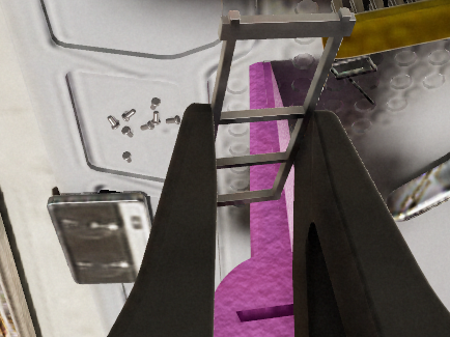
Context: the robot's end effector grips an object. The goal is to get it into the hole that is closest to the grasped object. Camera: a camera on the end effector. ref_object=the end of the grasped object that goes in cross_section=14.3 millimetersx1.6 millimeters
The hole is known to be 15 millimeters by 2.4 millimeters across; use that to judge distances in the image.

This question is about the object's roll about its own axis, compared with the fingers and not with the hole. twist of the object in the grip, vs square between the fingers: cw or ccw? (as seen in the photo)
ccw
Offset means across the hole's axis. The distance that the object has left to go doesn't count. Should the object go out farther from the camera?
No
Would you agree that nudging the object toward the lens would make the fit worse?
No
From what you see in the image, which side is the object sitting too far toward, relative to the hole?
The right
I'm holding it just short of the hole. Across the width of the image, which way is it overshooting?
To the right.
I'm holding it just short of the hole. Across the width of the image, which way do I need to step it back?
To the left.
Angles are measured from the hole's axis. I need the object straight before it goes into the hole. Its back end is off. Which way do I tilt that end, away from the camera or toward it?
Away from the camera.
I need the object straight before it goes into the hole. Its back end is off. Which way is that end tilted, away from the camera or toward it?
Toward the camera.
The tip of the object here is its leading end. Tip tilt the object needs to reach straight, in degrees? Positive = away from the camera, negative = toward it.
-10°
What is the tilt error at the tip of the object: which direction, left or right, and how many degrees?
Left, 20°
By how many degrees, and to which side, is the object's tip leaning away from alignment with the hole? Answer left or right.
20 degrees, left
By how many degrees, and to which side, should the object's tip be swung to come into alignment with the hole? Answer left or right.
20 degrees, right
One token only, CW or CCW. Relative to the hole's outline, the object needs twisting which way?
CW
